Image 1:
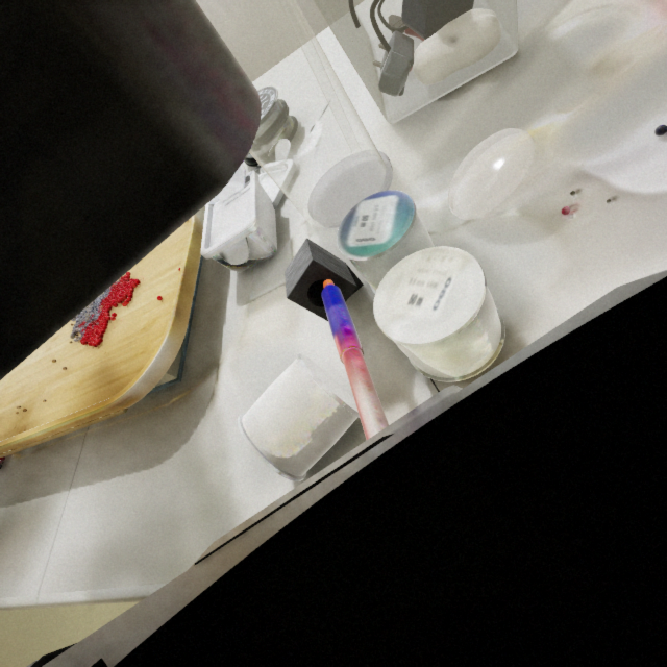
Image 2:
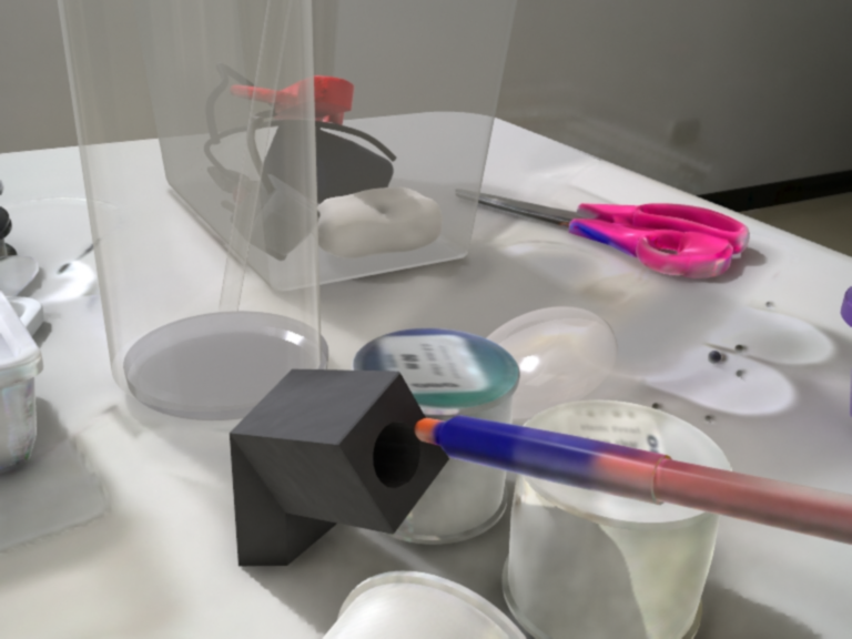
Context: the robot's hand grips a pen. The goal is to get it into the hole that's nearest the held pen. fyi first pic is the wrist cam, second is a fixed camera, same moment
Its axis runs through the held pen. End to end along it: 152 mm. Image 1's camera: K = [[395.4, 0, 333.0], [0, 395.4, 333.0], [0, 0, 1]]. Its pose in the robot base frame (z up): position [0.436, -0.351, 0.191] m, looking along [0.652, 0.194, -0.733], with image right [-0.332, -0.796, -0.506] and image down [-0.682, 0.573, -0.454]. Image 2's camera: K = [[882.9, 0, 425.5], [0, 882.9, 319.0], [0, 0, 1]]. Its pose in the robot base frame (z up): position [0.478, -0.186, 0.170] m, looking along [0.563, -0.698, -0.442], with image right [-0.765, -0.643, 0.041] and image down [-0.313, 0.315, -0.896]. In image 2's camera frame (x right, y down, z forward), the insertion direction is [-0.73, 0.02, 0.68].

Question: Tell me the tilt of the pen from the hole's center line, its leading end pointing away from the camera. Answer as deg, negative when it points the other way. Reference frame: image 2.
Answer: -1
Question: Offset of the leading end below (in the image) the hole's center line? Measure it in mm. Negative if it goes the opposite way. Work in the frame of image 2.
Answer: -7
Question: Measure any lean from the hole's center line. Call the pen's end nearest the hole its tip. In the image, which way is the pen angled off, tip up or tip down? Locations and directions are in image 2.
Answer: Tip up
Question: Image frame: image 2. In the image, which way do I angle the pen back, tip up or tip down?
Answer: Tip down
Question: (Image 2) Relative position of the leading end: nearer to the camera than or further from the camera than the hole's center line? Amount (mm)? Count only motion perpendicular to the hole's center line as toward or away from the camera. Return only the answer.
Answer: 4 mm further
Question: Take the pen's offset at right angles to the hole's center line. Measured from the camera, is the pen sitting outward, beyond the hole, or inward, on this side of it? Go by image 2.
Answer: Outward
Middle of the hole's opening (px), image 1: [322, 293]
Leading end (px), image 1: [327, 282]
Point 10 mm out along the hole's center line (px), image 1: [324, 301]
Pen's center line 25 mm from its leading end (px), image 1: [336, 306]
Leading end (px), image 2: [420, 428]
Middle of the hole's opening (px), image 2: [397, 454]
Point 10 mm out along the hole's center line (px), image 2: [428, 458]
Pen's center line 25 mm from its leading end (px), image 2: [503, 446]
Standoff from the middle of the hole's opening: 3 mm
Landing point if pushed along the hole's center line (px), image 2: [411, 427]
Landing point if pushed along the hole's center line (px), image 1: [327, 280]
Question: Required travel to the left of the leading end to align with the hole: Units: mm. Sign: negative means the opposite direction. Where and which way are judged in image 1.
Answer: 5
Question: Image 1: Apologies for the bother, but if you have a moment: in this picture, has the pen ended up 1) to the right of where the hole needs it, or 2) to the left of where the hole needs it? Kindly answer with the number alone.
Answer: 1
